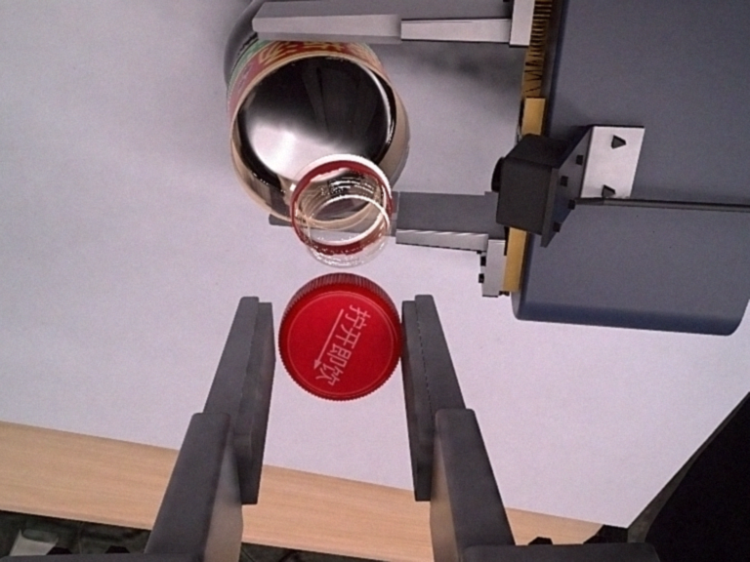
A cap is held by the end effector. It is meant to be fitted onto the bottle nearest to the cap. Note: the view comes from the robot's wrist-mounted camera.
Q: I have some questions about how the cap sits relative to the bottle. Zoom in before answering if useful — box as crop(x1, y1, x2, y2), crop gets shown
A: crop(120, 130, 450, 460)
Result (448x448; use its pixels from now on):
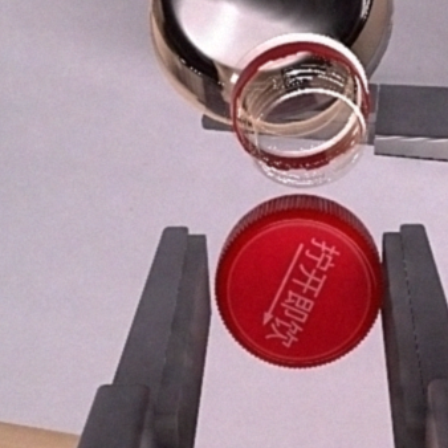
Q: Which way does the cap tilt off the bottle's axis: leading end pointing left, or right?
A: Right
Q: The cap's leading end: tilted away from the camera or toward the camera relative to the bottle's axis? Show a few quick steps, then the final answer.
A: Leading end at (300, 272)
10 mm back along its center line: (299, 287)
If it were straight, that would be at (308, 307)
The difference has a component of 17.9 px toward the camera
At about 4.32 px/mm, that's 17.9 / 4.32 = 4.1 mm
Its tail end leans asin(4.1 / 10) = 24° that way, so its leading end points away from the camera
=> Away
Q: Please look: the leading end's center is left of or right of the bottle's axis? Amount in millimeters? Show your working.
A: Leading end at (300, 272), bottle at (309, 139)
Gap along the axis ≈ 35.5 mm
Pushed straight on, it lands at (274, 168)
Its miss has a component of 41.2 px left
Scale that way ≈ 4.77 px/mm
Offset = 41.2 / 4.77 = 8.6 mm
=> Left, 8.6 mm
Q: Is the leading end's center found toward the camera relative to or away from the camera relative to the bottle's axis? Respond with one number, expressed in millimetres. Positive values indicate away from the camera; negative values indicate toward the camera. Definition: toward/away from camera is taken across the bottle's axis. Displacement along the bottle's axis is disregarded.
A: 4.6
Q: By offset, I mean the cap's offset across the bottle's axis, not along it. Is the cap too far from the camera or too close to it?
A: Too far from the camera, by 4.6 mm.
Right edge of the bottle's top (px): (368, 123)
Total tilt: 25°
